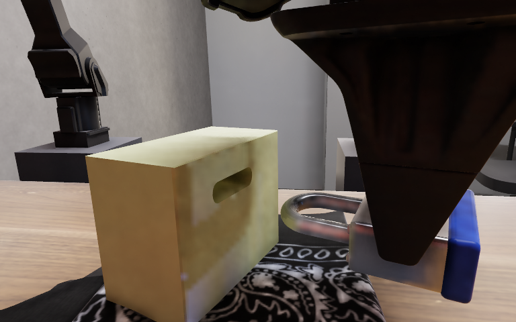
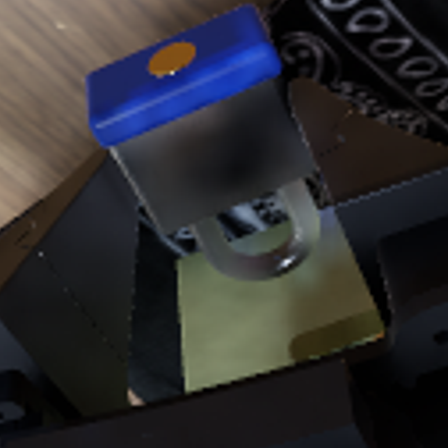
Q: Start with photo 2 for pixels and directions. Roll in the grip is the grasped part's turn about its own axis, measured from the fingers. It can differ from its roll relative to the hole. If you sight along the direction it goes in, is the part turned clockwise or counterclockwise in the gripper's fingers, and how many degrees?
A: Counterclockwise, 8 degrees
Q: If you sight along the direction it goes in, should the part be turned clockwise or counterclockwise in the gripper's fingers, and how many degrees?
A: Clockwise, 8 degrees
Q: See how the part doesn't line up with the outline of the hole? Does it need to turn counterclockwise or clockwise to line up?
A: clockwise
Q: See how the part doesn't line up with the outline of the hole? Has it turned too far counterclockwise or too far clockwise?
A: counterclockwise
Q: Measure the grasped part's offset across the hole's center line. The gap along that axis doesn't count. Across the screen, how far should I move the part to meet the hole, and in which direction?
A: 7.7 mm to the right
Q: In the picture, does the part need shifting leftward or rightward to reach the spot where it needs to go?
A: It needs shifting rightward.
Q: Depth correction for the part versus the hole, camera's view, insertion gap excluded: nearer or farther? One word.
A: nearer
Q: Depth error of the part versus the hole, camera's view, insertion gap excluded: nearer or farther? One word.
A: farther
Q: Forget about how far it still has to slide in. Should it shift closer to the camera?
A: Yes
